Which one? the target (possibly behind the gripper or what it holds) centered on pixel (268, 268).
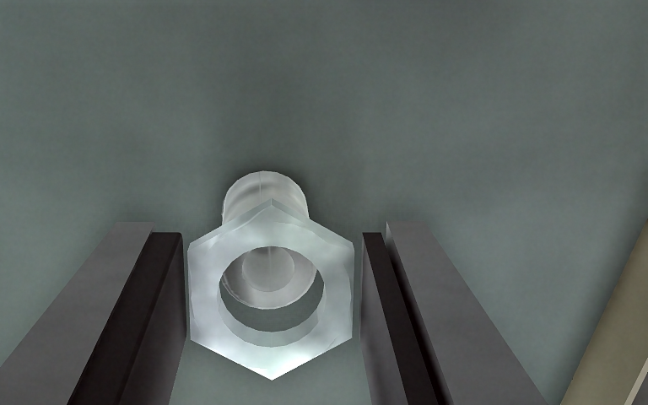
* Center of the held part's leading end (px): (271, 284)
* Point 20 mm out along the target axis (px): (273, 371)
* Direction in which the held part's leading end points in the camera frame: [-0.06, -0.28, 0.96]
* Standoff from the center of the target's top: 1.9 mm
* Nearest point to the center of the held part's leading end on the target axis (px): (268, 276)
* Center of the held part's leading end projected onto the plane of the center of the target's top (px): (271, 276)

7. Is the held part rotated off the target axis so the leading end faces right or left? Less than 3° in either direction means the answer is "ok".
ok

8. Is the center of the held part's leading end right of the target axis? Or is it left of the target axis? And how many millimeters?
Right, 0.3 mm

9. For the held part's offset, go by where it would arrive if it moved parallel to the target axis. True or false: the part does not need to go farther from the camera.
True

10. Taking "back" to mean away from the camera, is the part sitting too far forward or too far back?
too far back

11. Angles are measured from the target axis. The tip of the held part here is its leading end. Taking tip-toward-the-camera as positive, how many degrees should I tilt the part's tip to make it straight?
5 degrees

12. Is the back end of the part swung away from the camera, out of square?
No
